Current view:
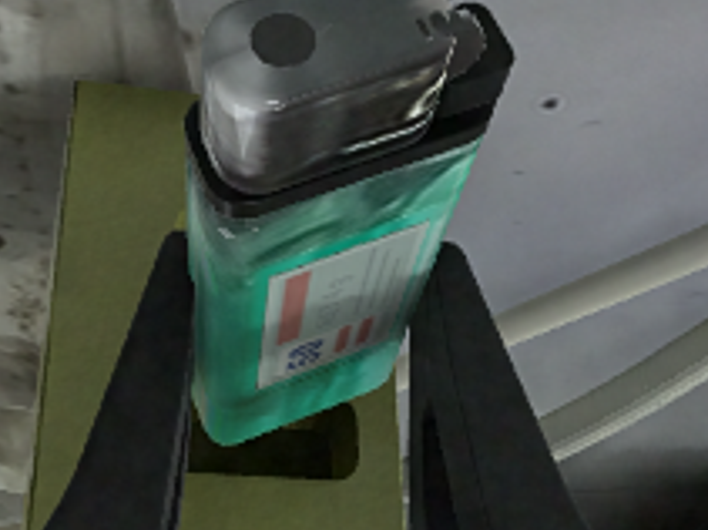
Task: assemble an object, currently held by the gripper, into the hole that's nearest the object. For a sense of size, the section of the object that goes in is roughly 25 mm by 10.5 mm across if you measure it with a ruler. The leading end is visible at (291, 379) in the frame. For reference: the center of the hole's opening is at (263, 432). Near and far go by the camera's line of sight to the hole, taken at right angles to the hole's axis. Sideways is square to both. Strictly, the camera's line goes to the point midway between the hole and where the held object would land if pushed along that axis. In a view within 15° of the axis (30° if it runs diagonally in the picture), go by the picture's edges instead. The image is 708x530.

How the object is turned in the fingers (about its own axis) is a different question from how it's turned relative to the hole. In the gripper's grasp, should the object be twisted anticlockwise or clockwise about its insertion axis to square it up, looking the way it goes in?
Clockwise

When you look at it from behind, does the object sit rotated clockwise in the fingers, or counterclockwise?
counterclockwise

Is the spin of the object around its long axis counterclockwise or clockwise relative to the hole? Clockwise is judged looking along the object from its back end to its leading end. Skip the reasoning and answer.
Counterclockwise

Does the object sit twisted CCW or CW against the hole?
It sits twisted 22° CCW.

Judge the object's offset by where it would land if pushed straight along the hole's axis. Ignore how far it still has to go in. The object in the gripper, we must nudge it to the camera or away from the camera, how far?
To the camera, 1.8 mm.

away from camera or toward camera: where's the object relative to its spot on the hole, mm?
away from camera, 1.8 mm

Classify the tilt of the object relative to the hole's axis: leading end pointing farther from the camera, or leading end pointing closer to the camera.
Farther

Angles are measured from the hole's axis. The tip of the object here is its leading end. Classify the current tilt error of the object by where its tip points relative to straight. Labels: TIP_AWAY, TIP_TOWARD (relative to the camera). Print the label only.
TIP_AWAY

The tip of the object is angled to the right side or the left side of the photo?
It is angled to the right side.

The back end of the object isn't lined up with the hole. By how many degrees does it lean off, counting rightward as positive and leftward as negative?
-7°
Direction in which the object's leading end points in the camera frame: [-0.07, 0.54, 0.84]
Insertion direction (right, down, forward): [-0.22, 0.56, 0.80]
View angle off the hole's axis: 22°
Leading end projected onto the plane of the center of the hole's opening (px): (266, 419)
